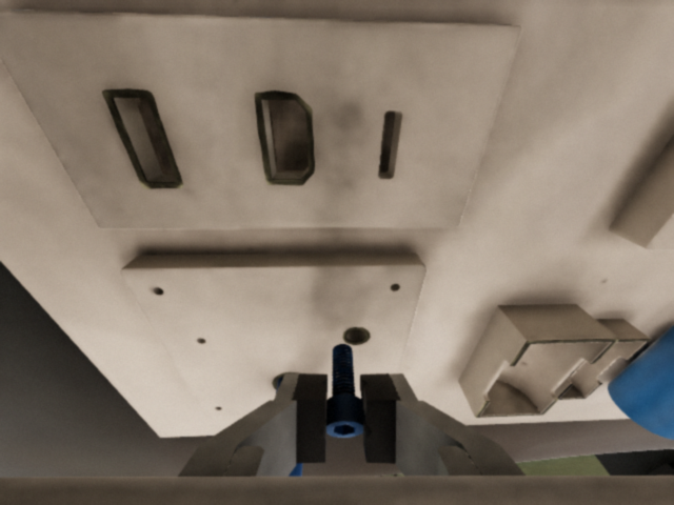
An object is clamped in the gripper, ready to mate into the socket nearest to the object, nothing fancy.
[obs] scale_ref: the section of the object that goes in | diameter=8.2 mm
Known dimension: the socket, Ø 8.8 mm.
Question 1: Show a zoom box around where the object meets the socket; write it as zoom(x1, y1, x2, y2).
zoom(270, 310, 410, 450)
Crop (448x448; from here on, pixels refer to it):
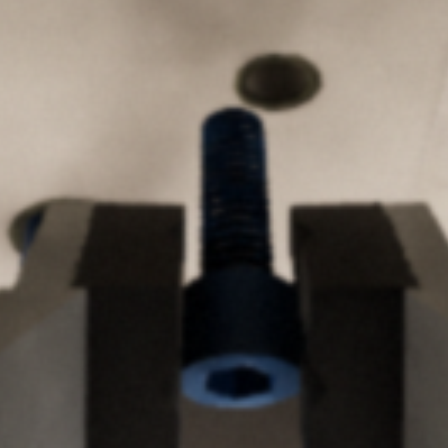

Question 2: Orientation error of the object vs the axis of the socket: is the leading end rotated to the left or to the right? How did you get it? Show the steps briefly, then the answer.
Leading end at [232, 127]
20 mm back along its center line: [238, 295]
If it were straight, that would be at [243, 292]
The difference has a component of 5.7 px to the left
At about 9.38 px/mm, that's 5.7 / 9.38 = 0.6 mm
Its back end leans asin(0.6 / 20) = 2° that way, so its leading end points to the right
So: right

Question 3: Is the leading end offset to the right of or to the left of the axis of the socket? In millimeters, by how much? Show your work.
Leading end at [232, 127], socket at [277, 83]
Gap along the axis ≈ 9.4 mm
Pushed straight in, it lands at [228, 67]
Its miss has a component of 47.0 px to the left
Scale that way ≈ 7.13 px/mm
Offset = 47.0 / 7.13 = 6.6 mm
So: left, 6.6 mm

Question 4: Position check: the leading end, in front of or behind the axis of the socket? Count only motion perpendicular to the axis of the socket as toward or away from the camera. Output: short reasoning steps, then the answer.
Leading end at [232, 127], socket at [277, 83]
Gap along the axis ≈ 9.4 mm
Pushed straight in, it lands at [228, 67]
Its miss has a component of 20.3 px toward the viewer
Scale that way ≈ 4.68 px/mm
Offset = 20.3 / 4.68 = 4.3 mm
So: in front
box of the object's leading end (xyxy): [200, 107, 264, 146]
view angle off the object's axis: 56 degrees
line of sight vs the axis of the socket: 52 degrees
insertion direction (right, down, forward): [-0.04, -0.54, 0.84]
